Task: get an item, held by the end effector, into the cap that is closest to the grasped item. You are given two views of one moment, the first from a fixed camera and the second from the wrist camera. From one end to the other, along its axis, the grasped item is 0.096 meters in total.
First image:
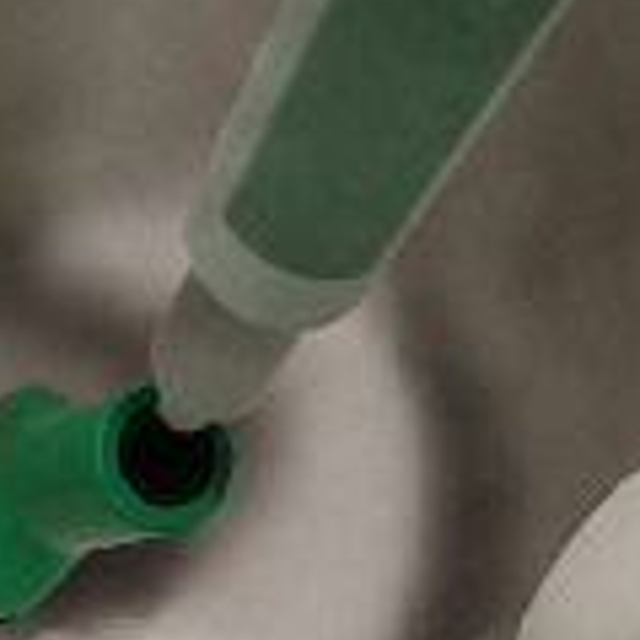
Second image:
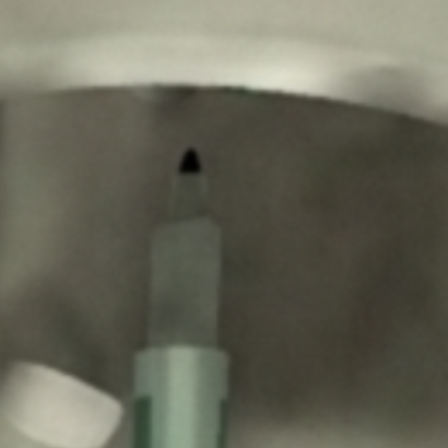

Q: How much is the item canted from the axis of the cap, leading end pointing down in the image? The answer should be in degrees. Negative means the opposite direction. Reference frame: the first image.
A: +18.7

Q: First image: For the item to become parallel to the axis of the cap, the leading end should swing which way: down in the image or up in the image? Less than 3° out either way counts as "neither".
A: up

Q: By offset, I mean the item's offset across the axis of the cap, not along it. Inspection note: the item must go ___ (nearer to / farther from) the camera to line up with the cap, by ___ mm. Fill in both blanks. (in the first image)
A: Farther from, 2.6 mm

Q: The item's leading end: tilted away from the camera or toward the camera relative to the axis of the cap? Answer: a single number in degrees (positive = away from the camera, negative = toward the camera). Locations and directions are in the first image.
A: +3.2

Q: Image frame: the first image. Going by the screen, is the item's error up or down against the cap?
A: The error is up on the screen.

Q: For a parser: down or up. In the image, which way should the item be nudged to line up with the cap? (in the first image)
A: down
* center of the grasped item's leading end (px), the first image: (172, 428)
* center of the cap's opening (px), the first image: (167, 453)
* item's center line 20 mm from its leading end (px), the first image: (270, 259)
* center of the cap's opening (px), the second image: (213, 81)
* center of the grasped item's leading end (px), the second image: (190, 148)
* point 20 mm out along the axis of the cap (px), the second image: (160, 274)
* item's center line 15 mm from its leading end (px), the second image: (184, 293)
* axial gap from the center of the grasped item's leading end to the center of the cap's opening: 7.1 mm
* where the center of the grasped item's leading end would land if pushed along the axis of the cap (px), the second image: (210, 76)
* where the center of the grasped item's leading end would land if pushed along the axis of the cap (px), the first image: (126, 444)

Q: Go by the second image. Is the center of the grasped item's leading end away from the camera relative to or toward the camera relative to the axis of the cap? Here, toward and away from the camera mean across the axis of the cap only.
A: toward
